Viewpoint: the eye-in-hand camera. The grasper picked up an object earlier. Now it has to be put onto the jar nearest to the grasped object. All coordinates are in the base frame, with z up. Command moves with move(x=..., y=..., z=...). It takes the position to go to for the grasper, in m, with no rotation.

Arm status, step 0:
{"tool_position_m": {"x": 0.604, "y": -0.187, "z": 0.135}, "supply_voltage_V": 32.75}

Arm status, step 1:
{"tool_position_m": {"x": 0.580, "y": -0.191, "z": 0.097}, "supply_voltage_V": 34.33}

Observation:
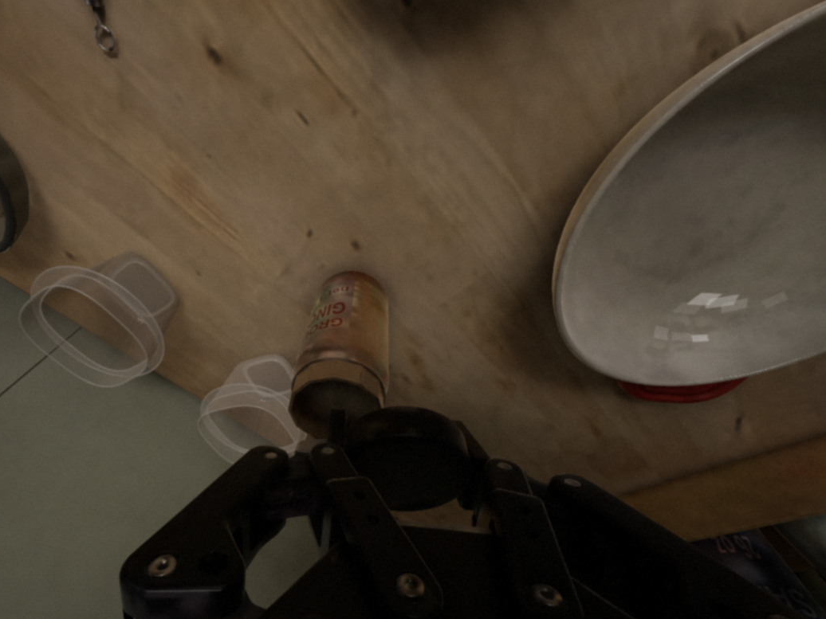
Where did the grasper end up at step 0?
{"x": 0.604, "y": -0.187, "z": 0.135}
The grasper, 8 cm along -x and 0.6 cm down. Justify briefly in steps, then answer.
Now at {"x": 0.580, "y": -0.191, "z": 0.097}
Move by {"x": -0.080, "y": 0.000, "z": -0.006}
x: 0.580 - 0.080 = 0.500
y: -0.191 + 0.000 = -0.191
z: 0.097 - 0.006 = 0.091
Final answer: move(x=0.500, y=-0.191, z=0.091)
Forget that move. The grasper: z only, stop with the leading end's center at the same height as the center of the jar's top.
move(x=0.580, y=-0.191, z=0.081)
